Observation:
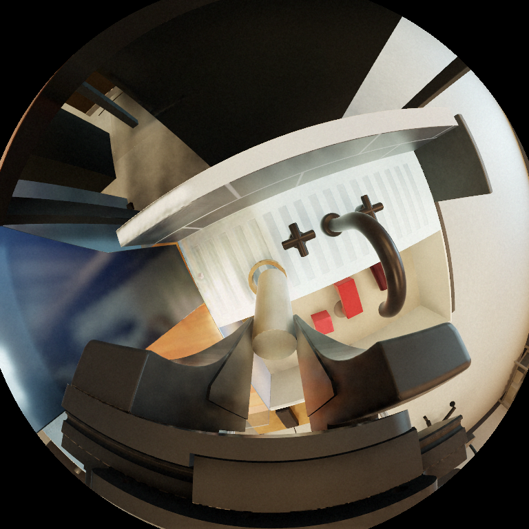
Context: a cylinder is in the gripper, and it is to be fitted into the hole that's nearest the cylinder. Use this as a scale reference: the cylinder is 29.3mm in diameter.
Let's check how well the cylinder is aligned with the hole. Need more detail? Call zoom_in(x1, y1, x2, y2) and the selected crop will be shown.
zoom_in(210, 220, 350, 360)
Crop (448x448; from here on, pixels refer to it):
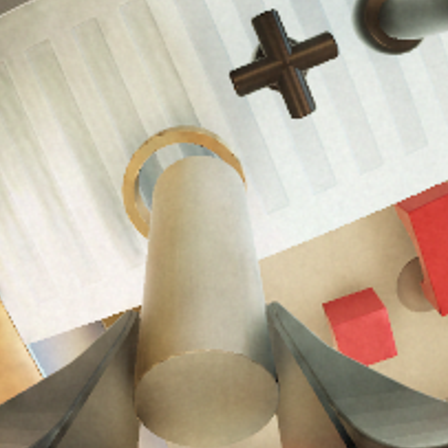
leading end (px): (199, 197)
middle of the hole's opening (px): (184, 192)
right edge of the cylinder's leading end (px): (245, 196)
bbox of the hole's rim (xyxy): [134, 143, 234, 240]
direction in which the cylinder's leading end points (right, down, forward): [0.02, -0.39, 0.92]
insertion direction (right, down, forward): [0.05, -0.14, 0.99]
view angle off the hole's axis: 13 degrees
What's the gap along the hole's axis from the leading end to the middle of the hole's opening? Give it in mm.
Unclear from nearly end-on: about 0 to 11 mm. A side view would help.
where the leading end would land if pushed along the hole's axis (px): (199, 194)
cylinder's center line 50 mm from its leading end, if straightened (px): (197, 244)
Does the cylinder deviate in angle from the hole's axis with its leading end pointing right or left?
left
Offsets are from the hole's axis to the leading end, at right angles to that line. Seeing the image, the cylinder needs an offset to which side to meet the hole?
The left
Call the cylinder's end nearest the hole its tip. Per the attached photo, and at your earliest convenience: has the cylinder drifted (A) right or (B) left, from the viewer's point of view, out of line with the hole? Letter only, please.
A
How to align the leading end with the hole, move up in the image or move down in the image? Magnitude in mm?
up, 0.4 mm
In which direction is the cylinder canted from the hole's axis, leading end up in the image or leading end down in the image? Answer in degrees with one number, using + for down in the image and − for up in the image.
-15
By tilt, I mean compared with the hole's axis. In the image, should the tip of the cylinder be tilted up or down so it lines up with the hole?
down
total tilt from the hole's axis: 15 degrees
